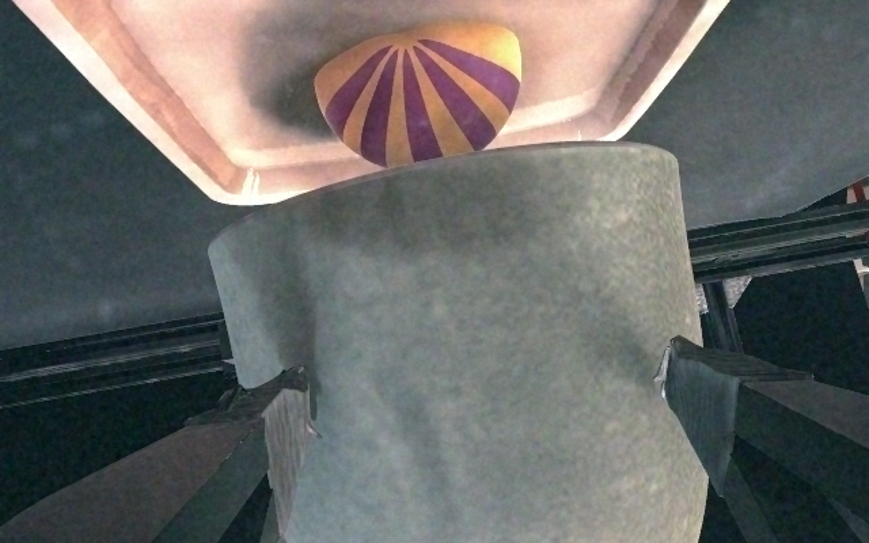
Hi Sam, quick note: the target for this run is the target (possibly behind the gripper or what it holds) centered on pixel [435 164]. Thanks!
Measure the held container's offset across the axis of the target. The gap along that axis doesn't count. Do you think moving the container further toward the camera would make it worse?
No
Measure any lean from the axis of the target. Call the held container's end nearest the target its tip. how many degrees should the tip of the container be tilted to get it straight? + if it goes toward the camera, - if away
-5°
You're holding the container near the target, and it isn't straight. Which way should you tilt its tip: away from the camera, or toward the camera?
away
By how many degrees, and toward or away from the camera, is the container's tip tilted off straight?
5 degrees, toward the camera.
